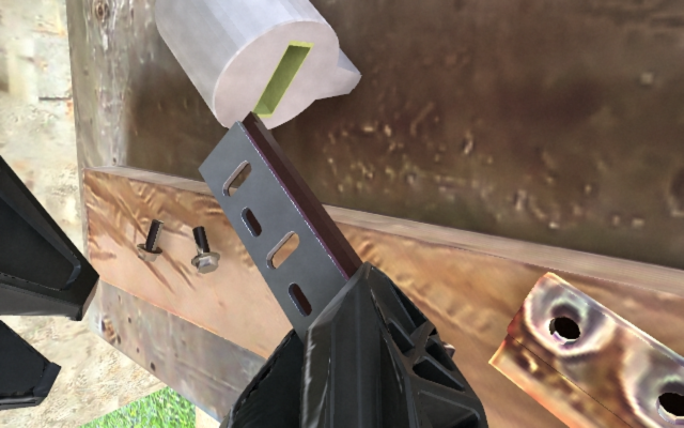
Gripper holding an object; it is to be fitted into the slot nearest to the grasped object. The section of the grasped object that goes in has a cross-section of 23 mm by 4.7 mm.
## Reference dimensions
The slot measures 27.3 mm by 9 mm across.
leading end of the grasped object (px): [226, 141]
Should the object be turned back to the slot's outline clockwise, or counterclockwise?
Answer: counterclockwise
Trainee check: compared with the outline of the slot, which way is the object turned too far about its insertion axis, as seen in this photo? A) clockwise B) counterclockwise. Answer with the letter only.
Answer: A
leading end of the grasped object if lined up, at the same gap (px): [302, 112]
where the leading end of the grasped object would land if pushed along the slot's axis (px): [204, 107]
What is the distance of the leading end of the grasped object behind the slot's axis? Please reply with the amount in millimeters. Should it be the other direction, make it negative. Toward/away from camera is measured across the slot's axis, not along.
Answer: -11
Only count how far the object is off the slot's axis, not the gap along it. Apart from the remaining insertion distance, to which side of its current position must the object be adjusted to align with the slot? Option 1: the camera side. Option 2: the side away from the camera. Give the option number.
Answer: 2
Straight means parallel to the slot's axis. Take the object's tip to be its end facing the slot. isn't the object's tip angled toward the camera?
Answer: no
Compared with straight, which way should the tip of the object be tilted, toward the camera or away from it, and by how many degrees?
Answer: Toward the camera, 6°
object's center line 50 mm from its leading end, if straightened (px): [322, 286]
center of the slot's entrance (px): [279, 82]
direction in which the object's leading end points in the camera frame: [-0.54, -0.74, 0.40]
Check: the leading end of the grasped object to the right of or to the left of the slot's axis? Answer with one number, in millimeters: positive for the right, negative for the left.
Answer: -23
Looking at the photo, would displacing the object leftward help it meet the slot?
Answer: No
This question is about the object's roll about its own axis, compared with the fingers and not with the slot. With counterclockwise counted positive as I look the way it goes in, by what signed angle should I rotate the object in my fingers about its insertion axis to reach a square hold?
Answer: 5°
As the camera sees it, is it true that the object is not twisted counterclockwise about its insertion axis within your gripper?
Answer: Yes
